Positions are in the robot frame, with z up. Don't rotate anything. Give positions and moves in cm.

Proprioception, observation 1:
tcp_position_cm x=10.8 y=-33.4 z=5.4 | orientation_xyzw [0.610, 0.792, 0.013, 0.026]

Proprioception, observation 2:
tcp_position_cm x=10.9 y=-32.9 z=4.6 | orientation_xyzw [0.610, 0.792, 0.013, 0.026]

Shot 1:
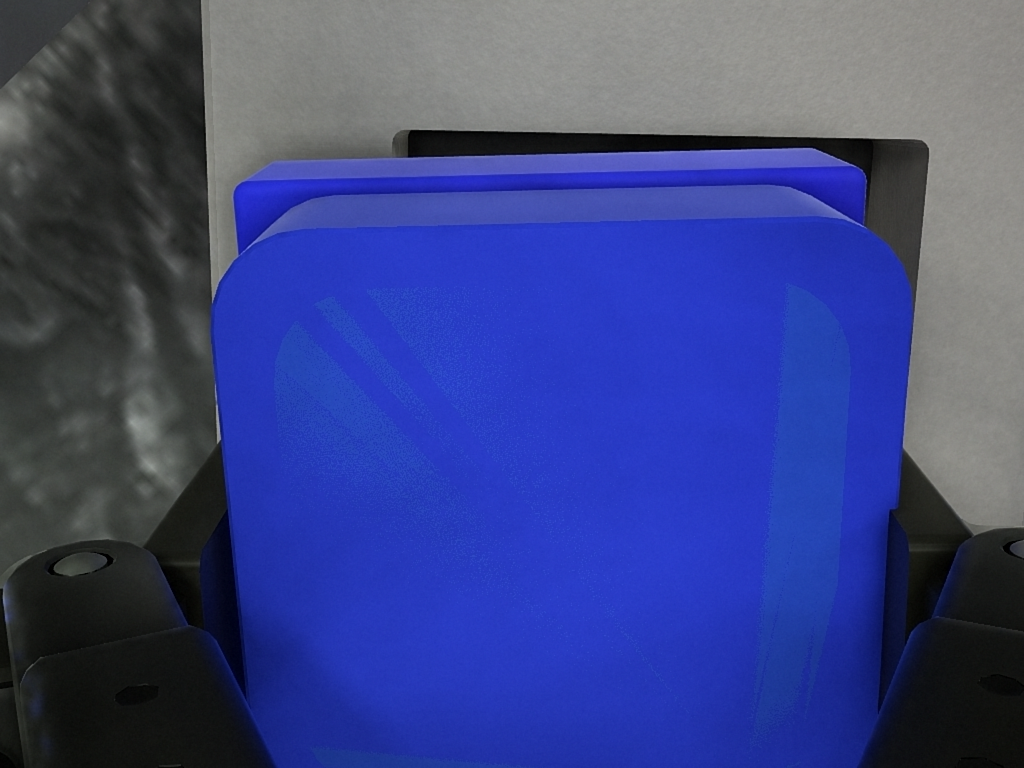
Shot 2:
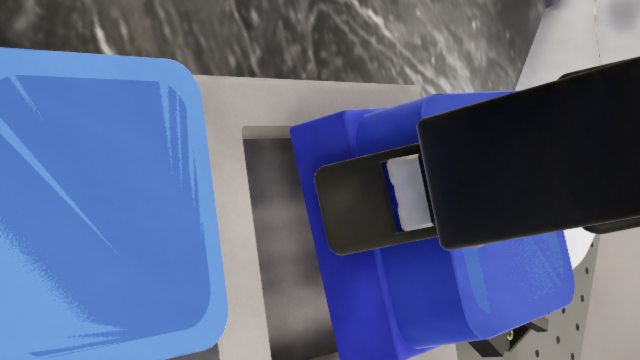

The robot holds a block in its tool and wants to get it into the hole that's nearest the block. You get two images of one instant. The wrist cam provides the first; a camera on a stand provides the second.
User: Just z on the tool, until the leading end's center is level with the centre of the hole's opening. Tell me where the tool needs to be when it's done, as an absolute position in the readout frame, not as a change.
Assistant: x=10.9 y=-32.9 z=3.9

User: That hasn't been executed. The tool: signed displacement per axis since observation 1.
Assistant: x=0.1 y=0.5 z=-0.8
